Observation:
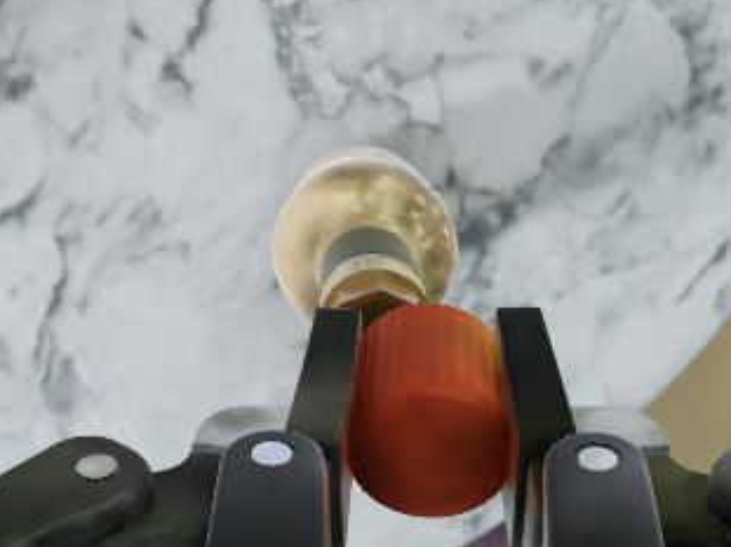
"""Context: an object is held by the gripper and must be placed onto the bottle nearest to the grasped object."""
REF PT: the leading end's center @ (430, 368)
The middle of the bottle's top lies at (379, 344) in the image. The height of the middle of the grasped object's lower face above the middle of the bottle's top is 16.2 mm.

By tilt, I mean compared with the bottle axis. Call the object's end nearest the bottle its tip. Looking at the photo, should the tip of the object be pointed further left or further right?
It should be pointed further left.

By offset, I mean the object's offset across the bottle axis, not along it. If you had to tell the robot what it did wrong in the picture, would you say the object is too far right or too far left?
I'd say it's too far right.

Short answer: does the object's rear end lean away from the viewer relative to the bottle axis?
yes

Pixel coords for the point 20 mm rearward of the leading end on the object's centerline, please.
(429, 445)

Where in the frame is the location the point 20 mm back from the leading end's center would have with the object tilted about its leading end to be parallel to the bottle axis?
(445, 412)

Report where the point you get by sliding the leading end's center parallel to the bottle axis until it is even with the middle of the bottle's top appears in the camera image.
(420, 339)

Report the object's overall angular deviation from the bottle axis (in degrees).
15°
